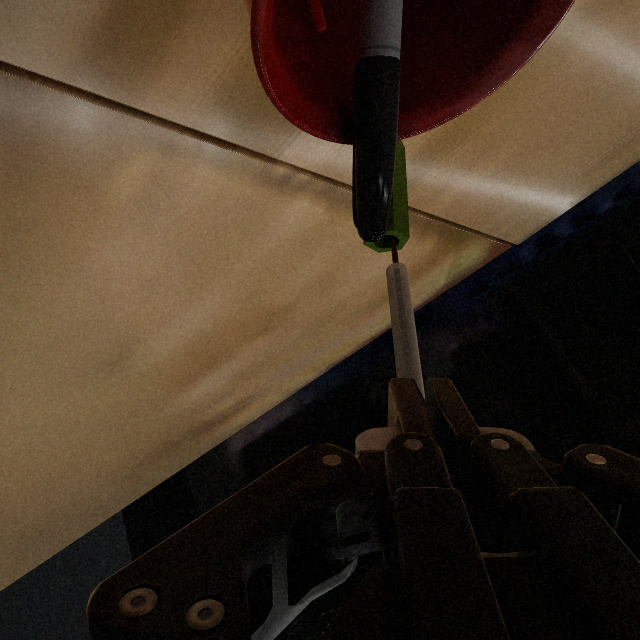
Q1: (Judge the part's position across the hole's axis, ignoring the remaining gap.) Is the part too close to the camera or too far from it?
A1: Too close
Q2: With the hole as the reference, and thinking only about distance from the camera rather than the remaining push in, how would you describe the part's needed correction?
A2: Further from the camera
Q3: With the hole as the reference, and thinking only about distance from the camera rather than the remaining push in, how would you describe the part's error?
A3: Closer to the camera than the target
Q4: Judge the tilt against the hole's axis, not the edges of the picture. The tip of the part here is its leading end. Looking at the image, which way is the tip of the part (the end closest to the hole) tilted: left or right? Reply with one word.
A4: left
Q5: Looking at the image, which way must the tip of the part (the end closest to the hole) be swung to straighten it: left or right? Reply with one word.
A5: right
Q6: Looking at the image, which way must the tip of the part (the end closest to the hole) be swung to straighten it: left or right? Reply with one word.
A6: right
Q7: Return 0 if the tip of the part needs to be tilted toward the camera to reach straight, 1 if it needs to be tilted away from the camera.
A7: 0
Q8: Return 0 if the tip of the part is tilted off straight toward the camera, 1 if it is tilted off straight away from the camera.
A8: 1
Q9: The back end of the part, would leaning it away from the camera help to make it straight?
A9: Yes
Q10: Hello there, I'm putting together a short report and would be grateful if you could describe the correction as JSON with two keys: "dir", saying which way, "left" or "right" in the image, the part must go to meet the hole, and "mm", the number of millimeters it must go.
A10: {"dir": "left", "mm": 2.7}
